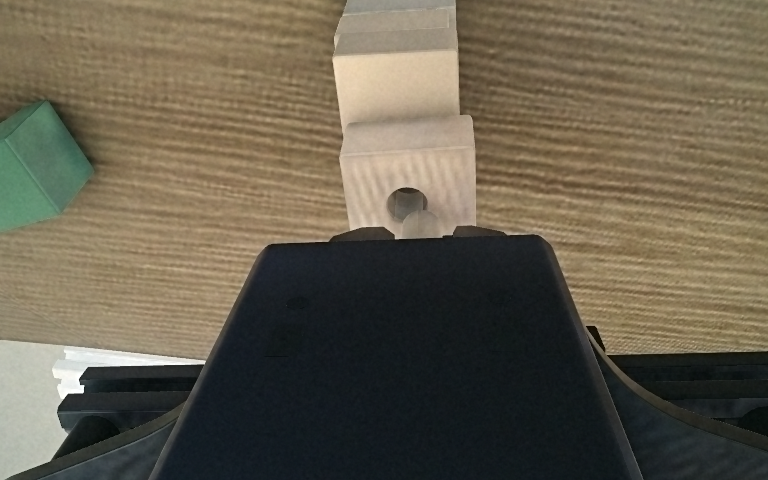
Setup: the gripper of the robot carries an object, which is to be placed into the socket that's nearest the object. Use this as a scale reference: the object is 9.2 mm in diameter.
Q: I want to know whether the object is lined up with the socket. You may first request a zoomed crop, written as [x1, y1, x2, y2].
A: [350, 150, 480, 280]
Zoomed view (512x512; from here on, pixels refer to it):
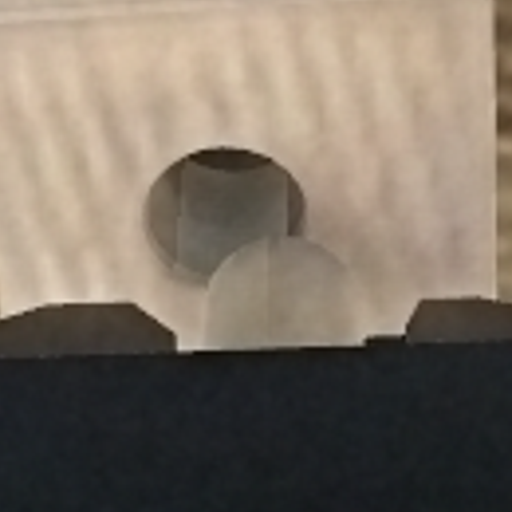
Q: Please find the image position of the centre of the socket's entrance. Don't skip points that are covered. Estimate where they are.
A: (226,221)
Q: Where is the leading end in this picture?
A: (282,307)
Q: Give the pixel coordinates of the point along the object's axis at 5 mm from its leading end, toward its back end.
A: (281,338)
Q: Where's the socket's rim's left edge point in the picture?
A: (145,217)
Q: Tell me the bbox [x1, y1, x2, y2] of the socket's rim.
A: [145, 152, 307, 287]
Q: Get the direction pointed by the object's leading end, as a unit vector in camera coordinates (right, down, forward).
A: [0.05, -0.37, 0.93]
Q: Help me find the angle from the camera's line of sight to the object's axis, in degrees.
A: 21°
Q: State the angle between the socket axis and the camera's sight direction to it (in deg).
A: 34°
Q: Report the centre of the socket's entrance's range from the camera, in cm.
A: 16.2 cm
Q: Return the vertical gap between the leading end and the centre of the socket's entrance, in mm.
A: 3.5 mm
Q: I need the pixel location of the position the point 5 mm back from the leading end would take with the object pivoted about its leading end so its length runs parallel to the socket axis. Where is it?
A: (280,357)
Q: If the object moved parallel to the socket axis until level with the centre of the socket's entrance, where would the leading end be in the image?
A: (283,273)
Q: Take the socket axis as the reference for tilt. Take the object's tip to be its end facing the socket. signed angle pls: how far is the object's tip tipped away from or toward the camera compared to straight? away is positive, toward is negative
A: +15°
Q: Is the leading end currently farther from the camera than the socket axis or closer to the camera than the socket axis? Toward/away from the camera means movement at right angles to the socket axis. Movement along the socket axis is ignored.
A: Farther
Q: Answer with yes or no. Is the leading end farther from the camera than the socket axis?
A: Yes
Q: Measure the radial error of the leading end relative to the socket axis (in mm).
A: 5.1 mm
